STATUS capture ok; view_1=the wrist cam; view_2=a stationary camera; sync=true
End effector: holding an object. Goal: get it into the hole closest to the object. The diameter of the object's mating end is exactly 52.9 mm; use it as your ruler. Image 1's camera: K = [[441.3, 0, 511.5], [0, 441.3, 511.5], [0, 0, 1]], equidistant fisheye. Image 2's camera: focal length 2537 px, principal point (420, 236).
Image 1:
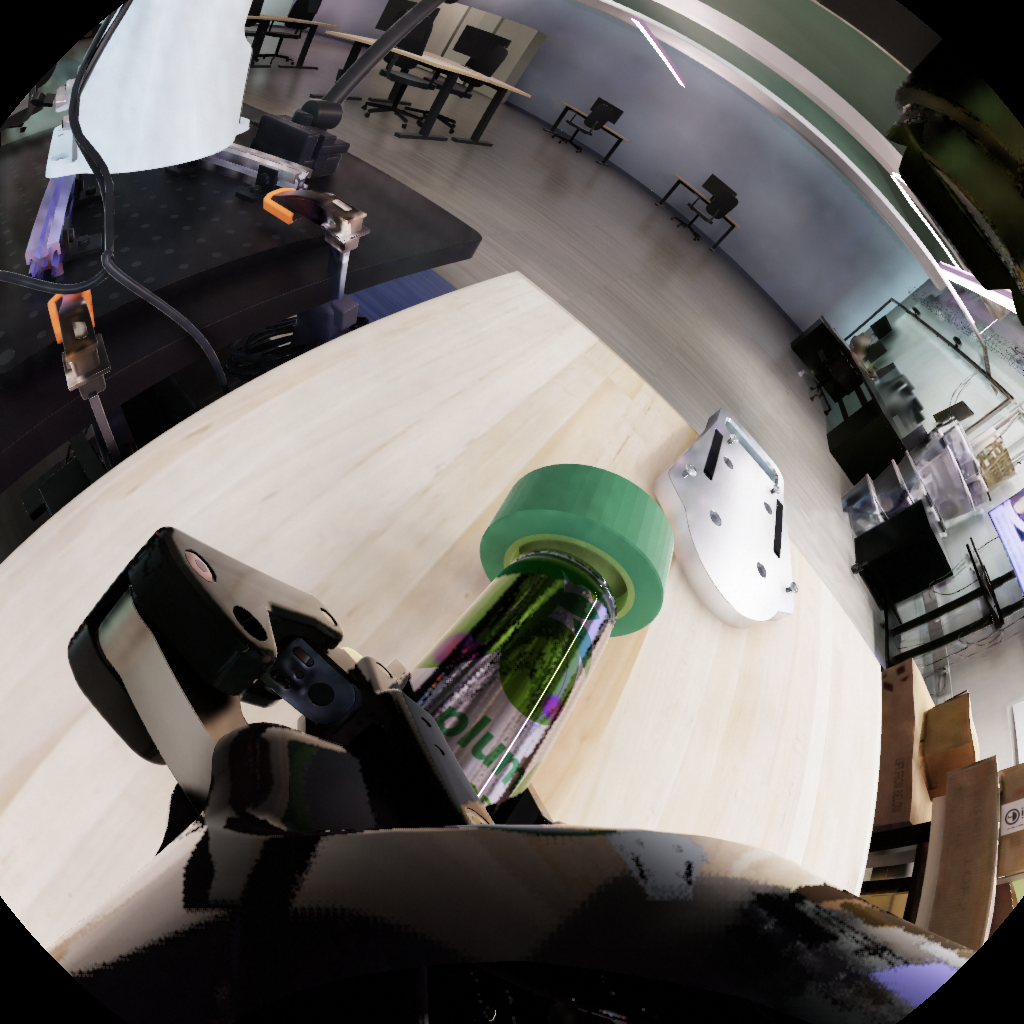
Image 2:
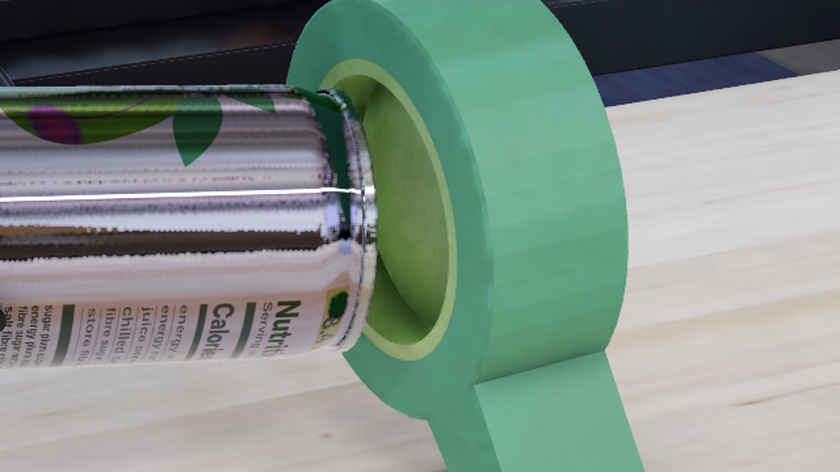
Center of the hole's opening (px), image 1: (567, 583)
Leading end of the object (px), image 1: (559, 598)
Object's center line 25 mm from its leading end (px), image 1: (533, 637)
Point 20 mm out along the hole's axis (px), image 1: (552, 620)
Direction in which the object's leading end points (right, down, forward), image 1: [0.48, -0.46, 0.75]
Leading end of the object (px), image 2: (338, 219)
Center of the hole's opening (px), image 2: (378, 210)
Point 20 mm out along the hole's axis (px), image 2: (287, 230)
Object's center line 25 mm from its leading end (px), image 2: (214, 223)
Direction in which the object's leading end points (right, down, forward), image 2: [0.95, -0.03, 0.32]
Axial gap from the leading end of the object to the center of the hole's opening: 8.7 mm
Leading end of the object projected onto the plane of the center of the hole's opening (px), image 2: (377, 211)
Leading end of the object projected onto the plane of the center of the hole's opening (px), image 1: (566, 583)

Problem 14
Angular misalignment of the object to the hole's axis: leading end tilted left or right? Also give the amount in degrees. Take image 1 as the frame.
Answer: 8.3 degrees right

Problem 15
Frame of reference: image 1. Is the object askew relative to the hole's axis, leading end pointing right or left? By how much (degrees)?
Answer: 8.3 degrees right

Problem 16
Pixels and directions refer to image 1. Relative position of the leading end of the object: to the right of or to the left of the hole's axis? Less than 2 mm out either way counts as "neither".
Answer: neither

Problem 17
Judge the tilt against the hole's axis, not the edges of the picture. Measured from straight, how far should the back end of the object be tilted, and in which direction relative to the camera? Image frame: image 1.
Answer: 10.9°, away from the camera

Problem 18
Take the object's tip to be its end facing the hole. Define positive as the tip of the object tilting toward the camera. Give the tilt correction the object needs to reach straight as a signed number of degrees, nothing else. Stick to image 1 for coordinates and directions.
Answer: 10.9

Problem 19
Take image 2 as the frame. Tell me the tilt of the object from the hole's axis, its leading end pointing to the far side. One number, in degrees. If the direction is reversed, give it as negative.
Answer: -8.6

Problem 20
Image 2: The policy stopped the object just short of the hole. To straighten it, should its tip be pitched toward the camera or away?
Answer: Its tip should be pitched away from the camera.
